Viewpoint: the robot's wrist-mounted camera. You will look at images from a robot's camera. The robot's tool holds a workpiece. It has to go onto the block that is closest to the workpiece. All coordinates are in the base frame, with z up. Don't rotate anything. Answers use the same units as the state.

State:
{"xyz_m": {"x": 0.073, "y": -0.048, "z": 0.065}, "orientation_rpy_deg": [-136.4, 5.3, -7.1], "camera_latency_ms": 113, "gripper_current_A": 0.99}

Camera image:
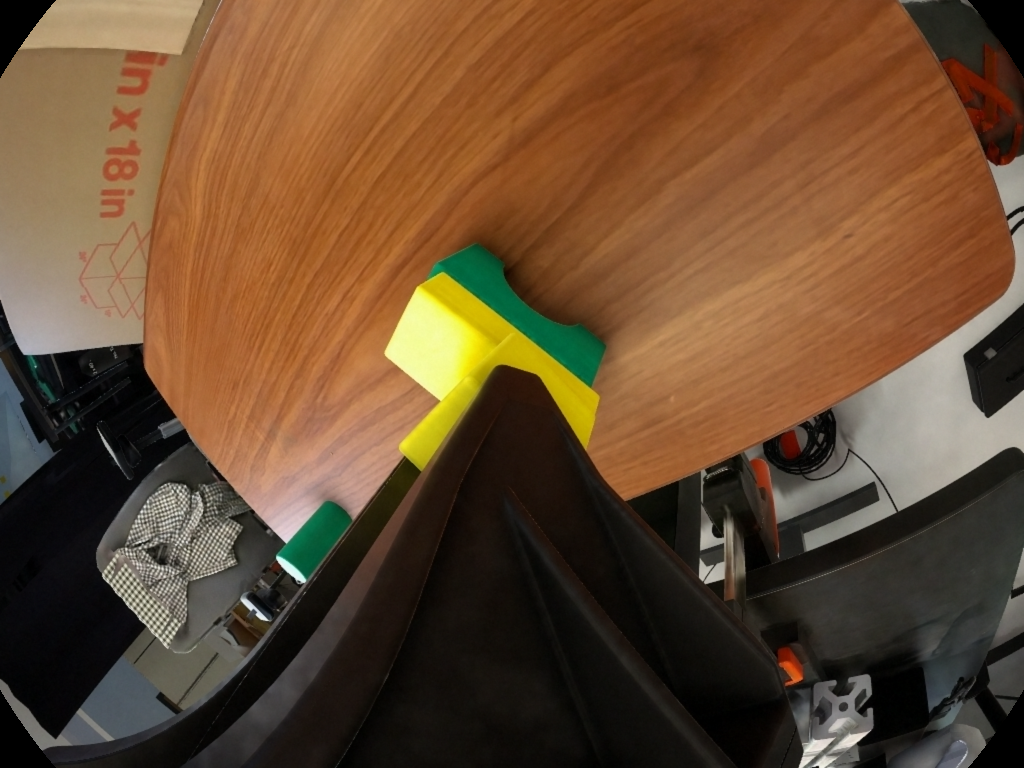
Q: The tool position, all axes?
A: {"x": 0.073, "y": -0.048, "z": 0.065}
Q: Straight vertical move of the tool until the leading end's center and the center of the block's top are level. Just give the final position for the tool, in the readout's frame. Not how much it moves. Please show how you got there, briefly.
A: Now at {"x": 0.073, "y": -0.048, "z": 0.065}
Move by {"x": 0.000, "y": 0.000, "z": -0.004}
x: 0.073 + 0.000 = 0.073
y: -0.048 + 0.000 = -0.048
z: 0.065 - 0.004 = 0.061
Final answer: {"x": 0.073, "y": -0.048, "z": 0.061}
